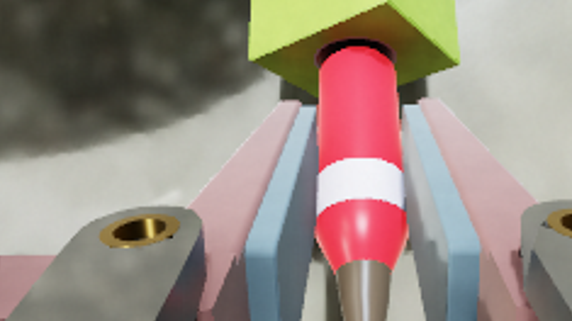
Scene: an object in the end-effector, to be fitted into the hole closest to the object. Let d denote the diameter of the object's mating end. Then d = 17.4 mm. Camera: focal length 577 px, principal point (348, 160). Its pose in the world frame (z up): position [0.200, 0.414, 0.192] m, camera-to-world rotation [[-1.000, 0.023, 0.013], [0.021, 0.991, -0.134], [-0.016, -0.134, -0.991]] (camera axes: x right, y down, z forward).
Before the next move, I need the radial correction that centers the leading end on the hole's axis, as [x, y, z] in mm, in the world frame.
[0.4, 0.1, -0.6]
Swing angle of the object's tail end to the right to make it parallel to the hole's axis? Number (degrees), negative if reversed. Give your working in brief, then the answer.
Leading end at (357, 71)
50 mm back along its center line: (363, 262)
If it were straight, that would be at (362, 288)
The difference has a component of 1.3 px to the right
At about 5.22 px/mm, that's 1.3 / 5.22 = 0.2 mm
Its tail end leans asin(0.2 / 50) = 0° that way
=> 0
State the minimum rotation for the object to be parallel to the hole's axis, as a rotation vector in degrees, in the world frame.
[-18, 0, 0]
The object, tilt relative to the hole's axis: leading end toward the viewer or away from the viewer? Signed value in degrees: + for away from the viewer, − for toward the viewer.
18
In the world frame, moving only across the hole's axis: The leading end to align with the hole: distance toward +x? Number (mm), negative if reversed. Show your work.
Move to the right ≈ -0.4 mm, along [-1.00, 0.00, 0.01]
Move away from the viewer ≈ 0.6 mm, along [-0.01, 0.21, -0.98]
x: -0.4 × -1.0 + 0.6 × -0.01 = 0.4 mm
=> 0.4
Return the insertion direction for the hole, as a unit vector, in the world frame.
[0.00, -0.98, -0.21]
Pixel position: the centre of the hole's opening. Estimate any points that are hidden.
(355, 59)
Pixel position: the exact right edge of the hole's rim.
(394, 58)
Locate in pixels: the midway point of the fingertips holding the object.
(360, 156)
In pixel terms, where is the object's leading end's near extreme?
(356, 42)
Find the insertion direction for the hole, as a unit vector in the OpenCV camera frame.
[-0.02, -0.94, 0.34]
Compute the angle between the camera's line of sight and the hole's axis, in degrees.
60°
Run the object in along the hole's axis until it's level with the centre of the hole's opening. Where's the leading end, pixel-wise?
(356, 58)
